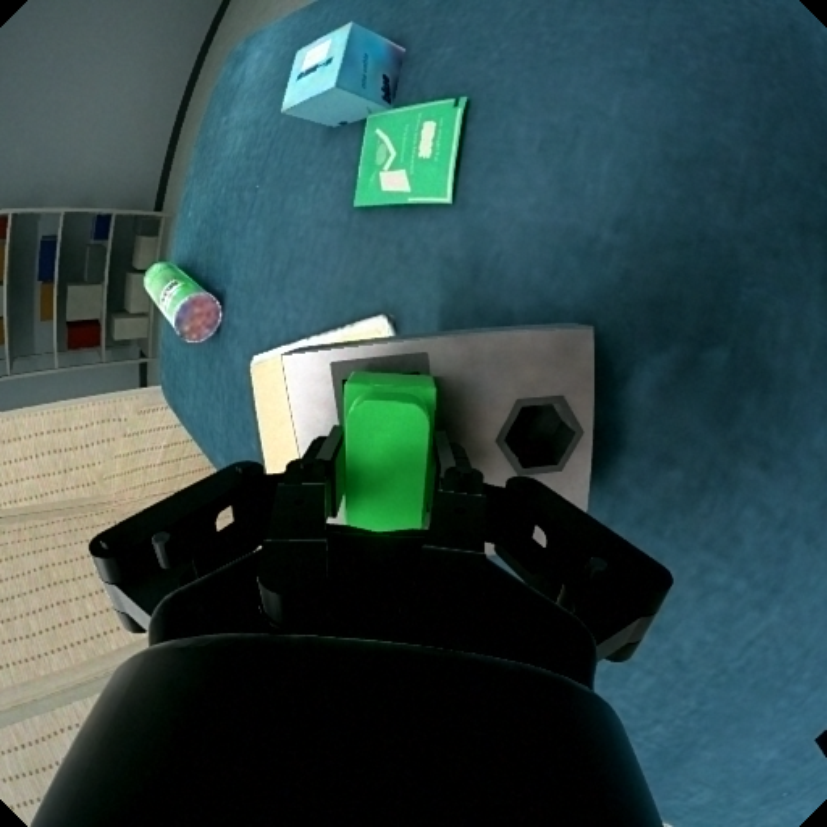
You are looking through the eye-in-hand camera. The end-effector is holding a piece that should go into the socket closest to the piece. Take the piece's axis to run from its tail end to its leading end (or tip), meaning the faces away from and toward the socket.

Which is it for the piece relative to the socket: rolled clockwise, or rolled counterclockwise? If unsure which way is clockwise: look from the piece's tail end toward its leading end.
clockwise
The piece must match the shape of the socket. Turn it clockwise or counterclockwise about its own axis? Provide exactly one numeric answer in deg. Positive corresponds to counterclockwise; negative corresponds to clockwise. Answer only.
+9
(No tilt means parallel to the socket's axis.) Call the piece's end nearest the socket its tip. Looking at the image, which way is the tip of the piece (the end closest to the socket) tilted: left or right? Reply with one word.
left
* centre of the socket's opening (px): (389, 449)
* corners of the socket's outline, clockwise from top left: (341, 379), (420, 371), (433, 512), (363, 515)
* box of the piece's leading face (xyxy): [350, 371, 432, 514]
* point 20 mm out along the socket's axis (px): (383, 468)
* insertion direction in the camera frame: [0.05, -0.27, 0.96]
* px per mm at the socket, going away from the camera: 2.1
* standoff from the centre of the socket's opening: 3.2 mm
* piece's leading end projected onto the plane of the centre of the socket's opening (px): (389, 445)
